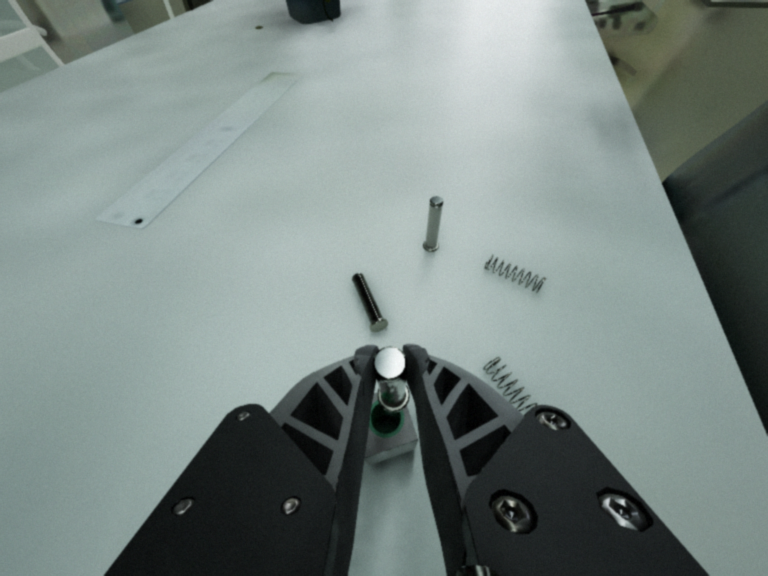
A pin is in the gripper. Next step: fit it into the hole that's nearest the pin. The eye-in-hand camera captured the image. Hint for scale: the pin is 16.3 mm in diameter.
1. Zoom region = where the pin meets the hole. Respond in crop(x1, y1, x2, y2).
crop(330, 330, 460, 460)
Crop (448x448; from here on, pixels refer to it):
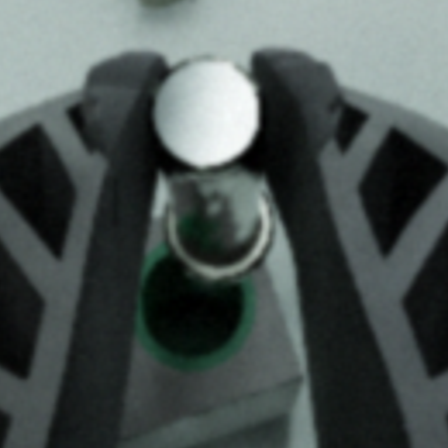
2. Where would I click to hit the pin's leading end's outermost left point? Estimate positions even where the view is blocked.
x=163, y=226
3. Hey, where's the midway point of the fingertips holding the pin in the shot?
x=211, y=111
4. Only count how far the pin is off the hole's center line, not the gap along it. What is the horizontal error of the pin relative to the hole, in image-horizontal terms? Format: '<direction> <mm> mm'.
right 5.1 mm
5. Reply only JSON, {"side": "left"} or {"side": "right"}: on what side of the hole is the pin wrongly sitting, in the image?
{"side": "right"}
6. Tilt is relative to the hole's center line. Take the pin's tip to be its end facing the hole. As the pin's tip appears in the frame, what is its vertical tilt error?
Tip tilted up
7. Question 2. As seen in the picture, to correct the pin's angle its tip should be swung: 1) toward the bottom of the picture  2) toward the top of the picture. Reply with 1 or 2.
1
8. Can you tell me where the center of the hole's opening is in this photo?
x=192, y=300
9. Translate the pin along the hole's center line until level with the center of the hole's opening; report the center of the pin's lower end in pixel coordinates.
x=221, y=277
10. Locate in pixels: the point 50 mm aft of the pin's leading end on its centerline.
x=208, y=134
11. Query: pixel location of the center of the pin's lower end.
x=218, y=225
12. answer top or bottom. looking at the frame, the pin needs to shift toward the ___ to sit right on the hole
bottom
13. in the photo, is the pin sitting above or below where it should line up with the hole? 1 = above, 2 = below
1
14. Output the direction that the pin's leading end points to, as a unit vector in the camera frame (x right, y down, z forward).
[0.05, 0.50, 0.86]
